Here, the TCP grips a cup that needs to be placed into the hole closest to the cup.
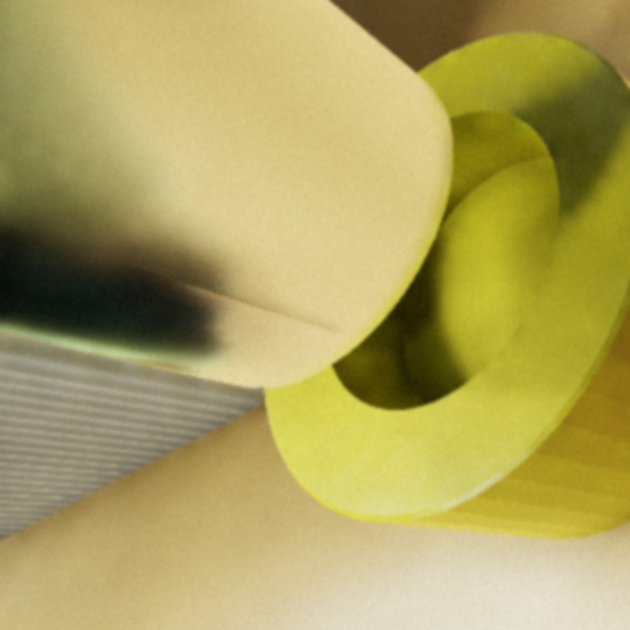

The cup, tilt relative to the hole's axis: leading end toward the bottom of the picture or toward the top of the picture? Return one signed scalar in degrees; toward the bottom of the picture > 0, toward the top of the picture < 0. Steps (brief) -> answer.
Leading end at [345, 231]
30 mm back along its center line: [133, 127]
If it were straight, that would be at [133, 138]
The difference has a component of 9.6 px toward the top of the picture
At about 8.29 px/mm, that's 9.6 / 8.29 = 1.2 mm
Its back end leans asin(1.2 / 30) = 2° that way, so its leading end points toward the bottom of the picture
So: 2

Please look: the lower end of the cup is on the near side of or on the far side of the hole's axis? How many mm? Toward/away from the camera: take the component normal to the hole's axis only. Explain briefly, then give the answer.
Leading end at [345, 231], hole at [432, 252]
Gap along the axis ≈ 18.8 mm
Pushed straight in, it lands at [438, 273]
Its miss has a component of 14.8 px to the near side
Scale that way ≈ 3.64 px/mm
Offset = 14.8 / 3.64 = 4.1 mm
So: near side, 4.1 mm

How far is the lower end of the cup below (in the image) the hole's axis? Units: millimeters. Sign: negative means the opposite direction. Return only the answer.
2.9
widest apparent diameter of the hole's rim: 324 px
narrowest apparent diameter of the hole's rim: 200 px
